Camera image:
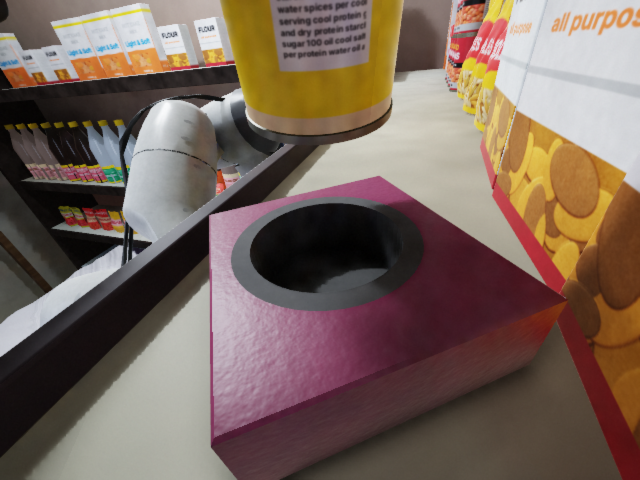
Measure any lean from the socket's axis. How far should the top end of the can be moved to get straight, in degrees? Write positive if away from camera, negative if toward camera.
+13°
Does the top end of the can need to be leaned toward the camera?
No
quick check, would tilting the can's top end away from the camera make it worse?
no
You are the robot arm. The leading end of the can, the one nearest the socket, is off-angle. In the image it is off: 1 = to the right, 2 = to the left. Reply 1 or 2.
2
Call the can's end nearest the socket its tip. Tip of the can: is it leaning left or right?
Left.
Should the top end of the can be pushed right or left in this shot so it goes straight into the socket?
Left.
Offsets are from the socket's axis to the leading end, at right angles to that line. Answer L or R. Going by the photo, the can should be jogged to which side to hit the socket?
L
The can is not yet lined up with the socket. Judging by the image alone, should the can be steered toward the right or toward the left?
Toward the left
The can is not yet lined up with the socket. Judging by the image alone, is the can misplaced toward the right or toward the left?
Toward the right
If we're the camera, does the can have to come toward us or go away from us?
toward us
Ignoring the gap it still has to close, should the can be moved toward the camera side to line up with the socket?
Yes
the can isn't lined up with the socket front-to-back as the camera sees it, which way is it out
back, away from the camera
